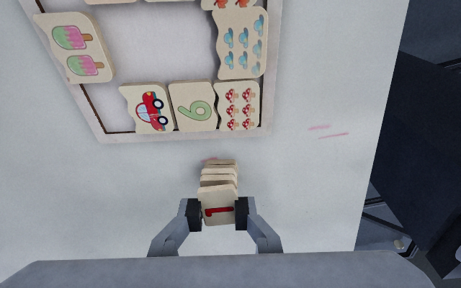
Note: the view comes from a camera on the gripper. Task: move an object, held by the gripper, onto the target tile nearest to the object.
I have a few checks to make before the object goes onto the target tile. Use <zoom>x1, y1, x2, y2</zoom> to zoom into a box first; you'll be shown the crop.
<zoom>180, 140, 280, 240</zoom>
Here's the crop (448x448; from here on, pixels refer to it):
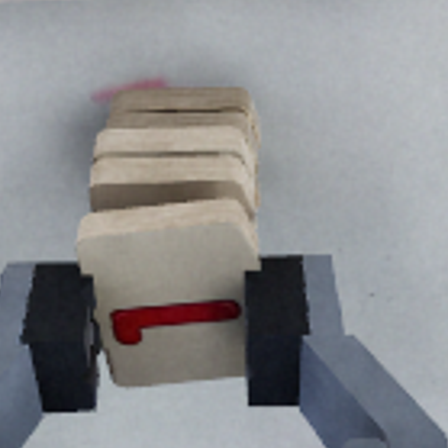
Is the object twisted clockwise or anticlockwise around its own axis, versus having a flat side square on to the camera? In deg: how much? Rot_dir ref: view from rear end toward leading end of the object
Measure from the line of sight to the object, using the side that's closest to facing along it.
anticlockwise, 10°
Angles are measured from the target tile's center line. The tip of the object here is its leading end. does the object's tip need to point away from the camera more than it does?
no
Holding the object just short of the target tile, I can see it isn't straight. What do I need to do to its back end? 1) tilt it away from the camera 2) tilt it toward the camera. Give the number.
1
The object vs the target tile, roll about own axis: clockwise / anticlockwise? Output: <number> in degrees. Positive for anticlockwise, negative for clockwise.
6
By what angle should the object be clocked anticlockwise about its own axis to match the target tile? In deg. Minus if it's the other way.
-6
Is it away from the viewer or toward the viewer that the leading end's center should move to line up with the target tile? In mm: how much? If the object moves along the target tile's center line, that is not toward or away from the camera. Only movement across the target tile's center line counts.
away, 3.6 mm
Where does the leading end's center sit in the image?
[180, 283]
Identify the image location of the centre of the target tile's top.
[175, 249]
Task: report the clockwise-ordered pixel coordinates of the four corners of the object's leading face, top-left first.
[76, 213], [252, 194], [273, 346], [116, 362]
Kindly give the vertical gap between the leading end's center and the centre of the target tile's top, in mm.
9.8 mm
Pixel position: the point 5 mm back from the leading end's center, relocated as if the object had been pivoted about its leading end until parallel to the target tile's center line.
[179, 309]
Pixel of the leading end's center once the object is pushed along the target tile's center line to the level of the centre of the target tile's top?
[181, 236]
